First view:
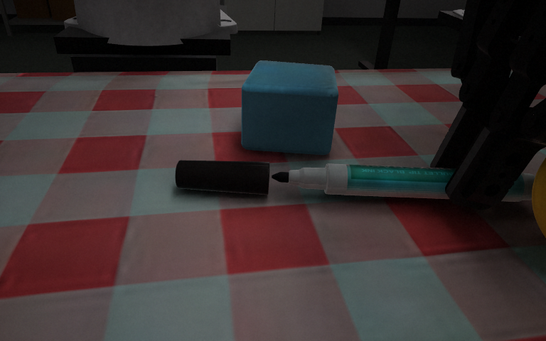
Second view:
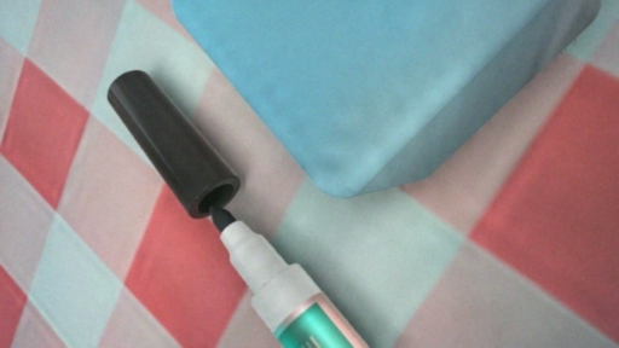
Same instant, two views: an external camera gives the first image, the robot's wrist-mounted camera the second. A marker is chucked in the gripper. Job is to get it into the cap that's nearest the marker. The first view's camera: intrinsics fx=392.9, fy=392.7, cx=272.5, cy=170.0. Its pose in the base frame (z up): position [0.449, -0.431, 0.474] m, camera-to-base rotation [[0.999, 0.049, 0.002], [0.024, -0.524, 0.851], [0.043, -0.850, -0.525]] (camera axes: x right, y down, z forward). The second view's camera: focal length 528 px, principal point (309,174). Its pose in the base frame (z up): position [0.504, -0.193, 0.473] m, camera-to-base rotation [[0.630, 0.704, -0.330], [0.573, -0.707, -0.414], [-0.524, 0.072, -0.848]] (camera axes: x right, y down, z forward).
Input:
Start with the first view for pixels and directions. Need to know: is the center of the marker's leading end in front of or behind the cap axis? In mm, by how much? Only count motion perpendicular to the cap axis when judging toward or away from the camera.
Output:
In front, 2 mm

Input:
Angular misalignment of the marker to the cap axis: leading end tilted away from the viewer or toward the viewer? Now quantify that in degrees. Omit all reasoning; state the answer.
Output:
Toward, 0.7°

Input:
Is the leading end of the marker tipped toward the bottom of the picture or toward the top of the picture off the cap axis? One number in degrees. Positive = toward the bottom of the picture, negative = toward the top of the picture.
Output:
0.6
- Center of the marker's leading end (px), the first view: (271,176)
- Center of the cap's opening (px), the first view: (269,178)
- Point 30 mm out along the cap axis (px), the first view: (330,181)
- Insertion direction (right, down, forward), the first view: [-1.00, -0.05, 0.00]
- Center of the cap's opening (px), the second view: (216,198)
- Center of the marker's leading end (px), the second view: (212,206)
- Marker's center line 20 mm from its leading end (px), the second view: (258,264)
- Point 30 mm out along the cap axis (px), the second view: (287,287)
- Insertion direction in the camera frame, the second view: [-0.63, -0.70, 0.33]
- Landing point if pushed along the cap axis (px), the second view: (209,202)
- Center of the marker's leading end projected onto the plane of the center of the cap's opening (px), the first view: (269,176)

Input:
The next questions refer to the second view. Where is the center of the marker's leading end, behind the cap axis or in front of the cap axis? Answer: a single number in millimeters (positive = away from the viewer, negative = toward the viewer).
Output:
-1
